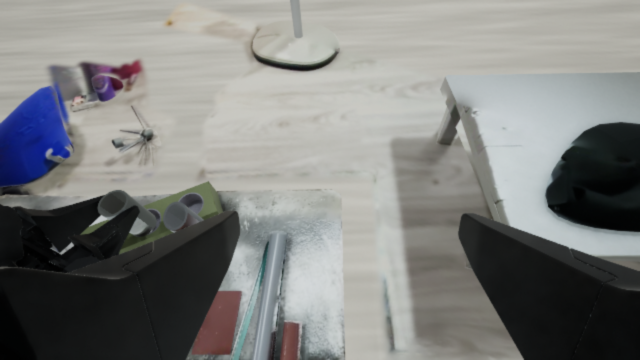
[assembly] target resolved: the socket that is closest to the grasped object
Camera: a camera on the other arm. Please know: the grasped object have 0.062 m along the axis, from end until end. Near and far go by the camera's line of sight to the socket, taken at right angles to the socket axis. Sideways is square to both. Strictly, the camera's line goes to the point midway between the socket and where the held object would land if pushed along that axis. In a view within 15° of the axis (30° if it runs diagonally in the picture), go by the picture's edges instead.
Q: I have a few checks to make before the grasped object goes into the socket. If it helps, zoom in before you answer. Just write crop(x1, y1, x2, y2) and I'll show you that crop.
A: crop(100, 170, 200, 270)
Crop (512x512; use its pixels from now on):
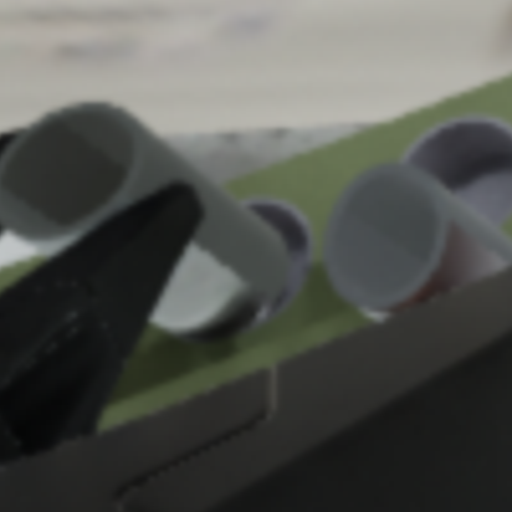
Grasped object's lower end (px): [223, 279]
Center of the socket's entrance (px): [241, 264]
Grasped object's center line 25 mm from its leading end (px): [166, 239]
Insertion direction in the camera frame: [0.04, 0.50, 0.87]
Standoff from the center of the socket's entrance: 10 mm
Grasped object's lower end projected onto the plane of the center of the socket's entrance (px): [246, 294]
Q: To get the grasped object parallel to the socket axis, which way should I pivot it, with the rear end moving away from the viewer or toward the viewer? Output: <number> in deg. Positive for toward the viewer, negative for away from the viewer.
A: 0
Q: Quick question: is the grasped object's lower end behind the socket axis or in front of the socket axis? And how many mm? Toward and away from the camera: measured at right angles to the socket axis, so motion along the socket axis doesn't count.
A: 7 mm in front
